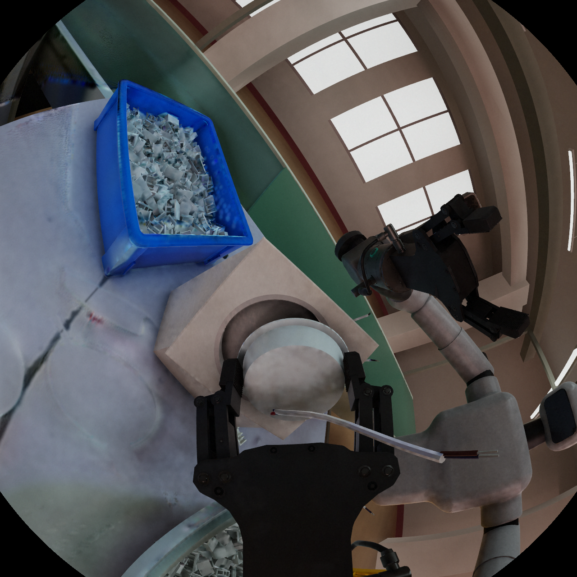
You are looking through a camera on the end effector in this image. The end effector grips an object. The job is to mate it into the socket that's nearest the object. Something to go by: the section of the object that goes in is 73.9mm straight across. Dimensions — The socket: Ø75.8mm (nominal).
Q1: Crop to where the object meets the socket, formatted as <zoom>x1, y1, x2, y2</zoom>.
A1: <zoom>90, 220, 440, 570</zoom>
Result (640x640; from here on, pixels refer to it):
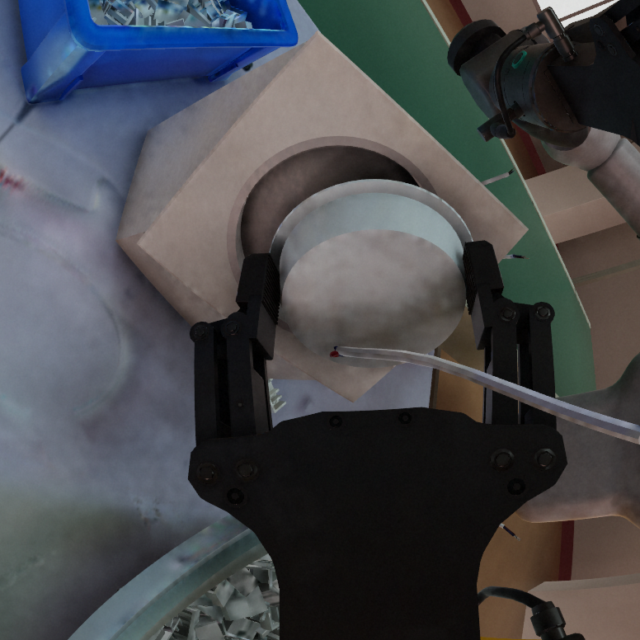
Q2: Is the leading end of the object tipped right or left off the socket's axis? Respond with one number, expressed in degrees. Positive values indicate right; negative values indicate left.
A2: 8
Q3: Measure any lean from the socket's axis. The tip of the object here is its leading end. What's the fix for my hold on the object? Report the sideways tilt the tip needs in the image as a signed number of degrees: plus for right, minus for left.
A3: -8°
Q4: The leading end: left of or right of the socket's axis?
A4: Right
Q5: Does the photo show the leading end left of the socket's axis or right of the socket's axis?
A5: Right
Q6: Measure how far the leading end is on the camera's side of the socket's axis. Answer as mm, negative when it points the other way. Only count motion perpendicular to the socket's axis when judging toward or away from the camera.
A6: -8.7
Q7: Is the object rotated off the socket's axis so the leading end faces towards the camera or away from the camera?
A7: Towards
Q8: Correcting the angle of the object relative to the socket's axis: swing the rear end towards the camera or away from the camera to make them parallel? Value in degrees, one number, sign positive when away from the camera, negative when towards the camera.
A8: -11
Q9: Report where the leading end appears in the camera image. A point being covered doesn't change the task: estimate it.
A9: (372, 271)
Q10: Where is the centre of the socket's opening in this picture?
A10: (338, 247)
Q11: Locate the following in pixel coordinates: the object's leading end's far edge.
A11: (390, 342)
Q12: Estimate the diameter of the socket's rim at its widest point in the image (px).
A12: 203 px
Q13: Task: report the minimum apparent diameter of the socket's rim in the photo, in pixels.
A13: 188 px
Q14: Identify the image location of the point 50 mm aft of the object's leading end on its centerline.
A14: (378, 378)
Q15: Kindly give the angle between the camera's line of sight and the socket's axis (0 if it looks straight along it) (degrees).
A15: 21°
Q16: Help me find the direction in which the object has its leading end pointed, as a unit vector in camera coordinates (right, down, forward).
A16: [-0.01, -0.29, 0.96]
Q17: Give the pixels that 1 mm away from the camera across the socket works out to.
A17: 2.5
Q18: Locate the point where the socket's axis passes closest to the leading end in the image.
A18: (339, 256)
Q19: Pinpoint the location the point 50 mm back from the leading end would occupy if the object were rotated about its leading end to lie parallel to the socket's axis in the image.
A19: (397, 348)
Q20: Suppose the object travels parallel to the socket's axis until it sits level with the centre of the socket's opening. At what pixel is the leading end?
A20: (369, 262)
